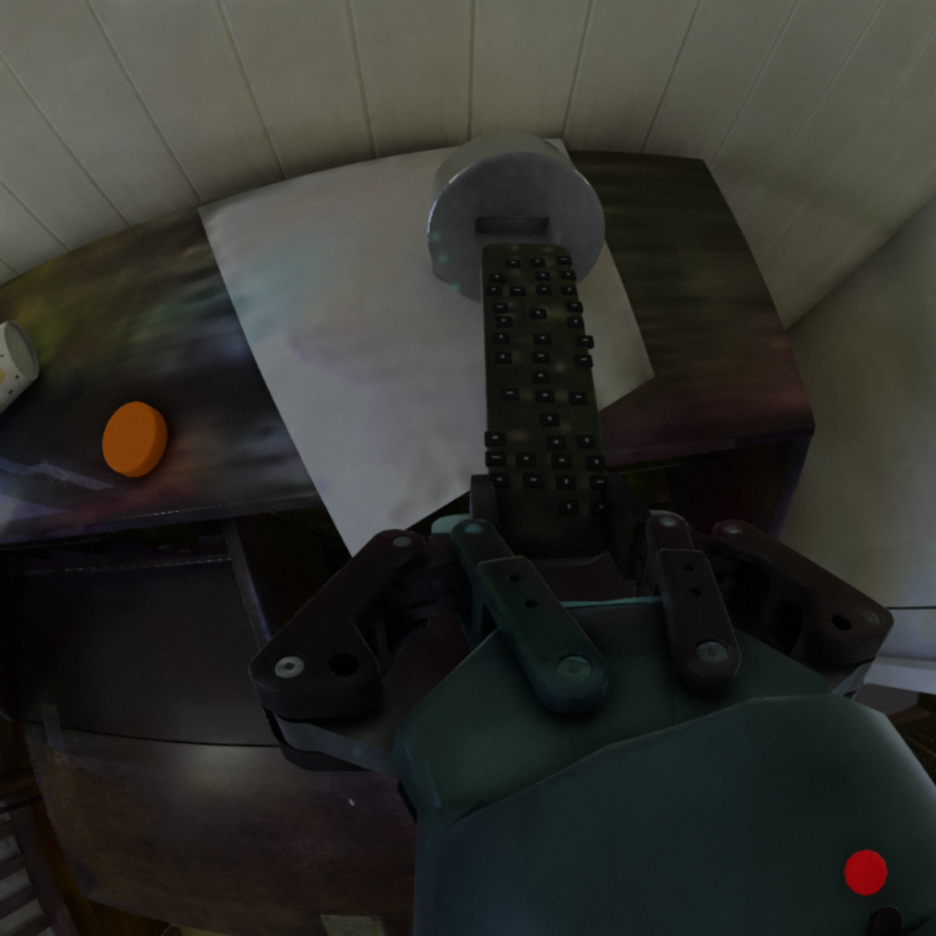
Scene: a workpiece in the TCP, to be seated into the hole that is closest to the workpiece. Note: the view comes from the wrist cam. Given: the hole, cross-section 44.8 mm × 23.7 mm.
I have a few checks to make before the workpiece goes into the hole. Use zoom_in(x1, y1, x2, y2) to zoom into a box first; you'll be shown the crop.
zoom_in(360, 210, 760, 610)
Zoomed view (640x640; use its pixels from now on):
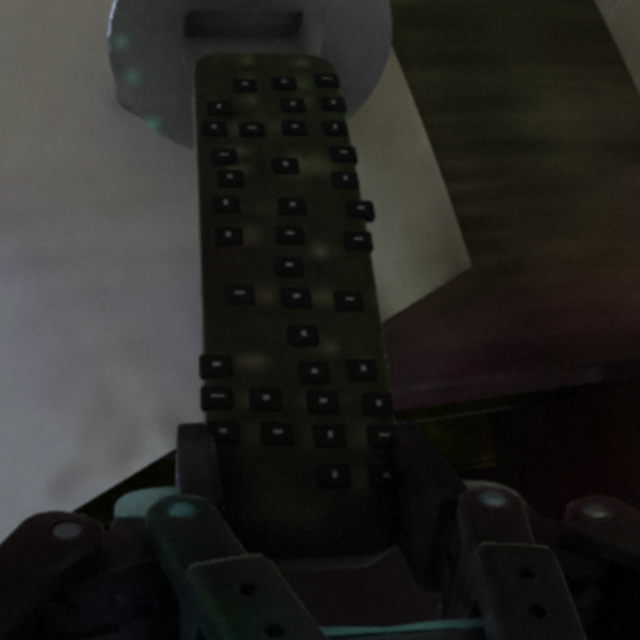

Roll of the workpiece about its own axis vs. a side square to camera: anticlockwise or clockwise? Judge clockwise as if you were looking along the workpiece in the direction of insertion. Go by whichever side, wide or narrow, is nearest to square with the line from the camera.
clockwise

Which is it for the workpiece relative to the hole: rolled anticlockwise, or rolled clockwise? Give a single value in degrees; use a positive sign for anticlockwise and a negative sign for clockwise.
0.7

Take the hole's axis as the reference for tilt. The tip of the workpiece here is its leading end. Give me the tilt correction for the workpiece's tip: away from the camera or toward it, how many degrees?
Away from the camera, 13.7°

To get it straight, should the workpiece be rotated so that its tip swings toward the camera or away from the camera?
Away from the camera

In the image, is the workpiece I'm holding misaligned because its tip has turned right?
Yes

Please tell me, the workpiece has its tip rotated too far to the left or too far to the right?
Too far to the right.

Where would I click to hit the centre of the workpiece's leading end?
(261, 72)

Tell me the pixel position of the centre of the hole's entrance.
(253, 42)

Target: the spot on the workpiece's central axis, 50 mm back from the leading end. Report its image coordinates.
(276, 203)

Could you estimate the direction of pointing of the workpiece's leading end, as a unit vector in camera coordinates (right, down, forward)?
[-0.01, -0.92, 0.38]

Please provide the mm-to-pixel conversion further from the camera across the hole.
2.8

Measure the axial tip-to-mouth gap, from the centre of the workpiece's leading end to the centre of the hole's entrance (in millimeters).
21.6 mm

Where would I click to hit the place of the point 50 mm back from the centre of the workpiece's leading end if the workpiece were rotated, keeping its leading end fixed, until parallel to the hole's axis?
(291, 165)

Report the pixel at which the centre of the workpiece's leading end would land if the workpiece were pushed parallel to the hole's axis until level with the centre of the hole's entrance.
(251, 42)
